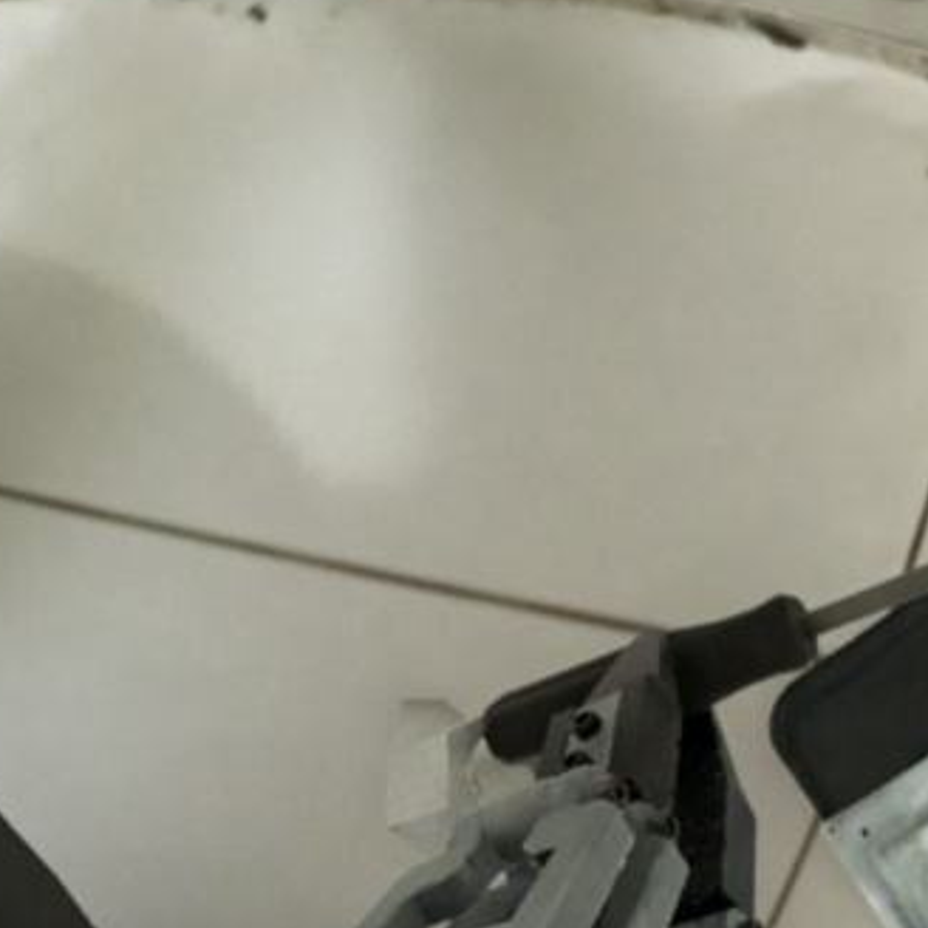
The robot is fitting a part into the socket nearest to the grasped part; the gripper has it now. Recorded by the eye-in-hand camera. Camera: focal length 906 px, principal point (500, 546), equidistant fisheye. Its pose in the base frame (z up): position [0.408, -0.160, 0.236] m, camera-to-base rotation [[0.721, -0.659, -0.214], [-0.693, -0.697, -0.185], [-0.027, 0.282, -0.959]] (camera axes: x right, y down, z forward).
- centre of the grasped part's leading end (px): (501, 735)
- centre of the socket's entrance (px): (501, 776)
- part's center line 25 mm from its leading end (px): (583, 707)
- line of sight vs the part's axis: 50°
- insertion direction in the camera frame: [-0.60, 0.41, 0.69]
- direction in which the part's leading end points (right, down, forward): [-0.73, 0.37, 0.58]
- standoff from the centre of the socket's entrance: 2 mm
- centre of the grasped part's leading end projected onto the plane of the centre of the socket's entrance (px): (495, 737)
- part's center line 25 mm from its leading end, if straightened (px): (569, 705)
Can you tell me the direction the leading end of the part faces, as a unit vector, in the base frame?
[-0.89, 0.14, -0.43]
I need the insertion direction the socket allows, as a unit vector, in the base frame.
[-0.85, 0.00, -0.53]
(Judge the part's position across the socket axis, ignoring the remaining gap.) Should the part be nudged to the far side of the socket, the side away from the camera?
No
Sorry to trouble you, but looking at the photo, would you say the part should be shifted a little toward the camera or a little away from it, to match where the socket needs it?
toward
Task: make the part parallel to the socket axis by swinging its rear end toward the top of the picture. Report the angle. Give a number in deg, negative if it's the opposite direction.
3
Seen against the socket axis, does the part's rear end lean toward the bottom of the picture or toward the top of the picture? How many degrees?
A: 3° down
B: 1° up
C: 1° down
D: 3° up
A
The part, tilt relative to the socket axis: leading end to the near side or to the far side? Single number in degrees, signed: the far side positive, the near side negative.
-10
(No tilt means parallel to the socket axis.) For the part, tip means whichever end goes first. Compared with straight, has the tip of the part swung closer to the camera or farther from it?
closer
